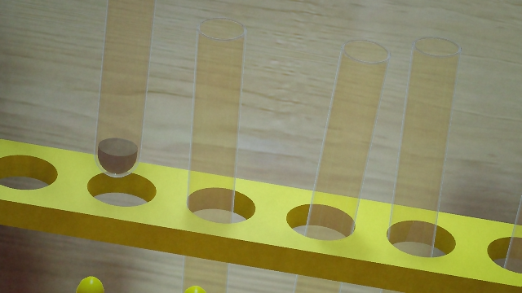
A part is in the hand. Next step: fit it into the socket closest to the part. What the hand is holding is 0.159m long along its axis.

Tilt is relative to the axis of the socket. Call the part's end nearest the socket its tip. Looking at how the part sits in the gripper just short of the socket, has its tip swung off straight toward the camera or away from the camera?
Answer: Its tip has swung 2° toward the camera.
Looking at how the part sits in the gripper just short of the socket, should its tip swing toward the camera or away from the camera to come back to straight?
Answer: Its tip should swing 2° away from the camera.
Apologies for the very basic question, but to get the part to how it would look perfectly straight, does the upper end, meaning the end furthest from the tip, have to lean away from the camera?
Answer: No
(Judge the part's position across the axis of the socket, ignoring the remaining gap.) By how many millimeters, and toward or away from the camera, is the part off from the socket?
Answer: 2 mm away from the camera.
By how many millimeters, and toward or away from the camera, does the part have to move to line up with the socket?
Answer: 2 mm toward the camera.
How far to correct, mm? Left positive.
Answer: -2 mm
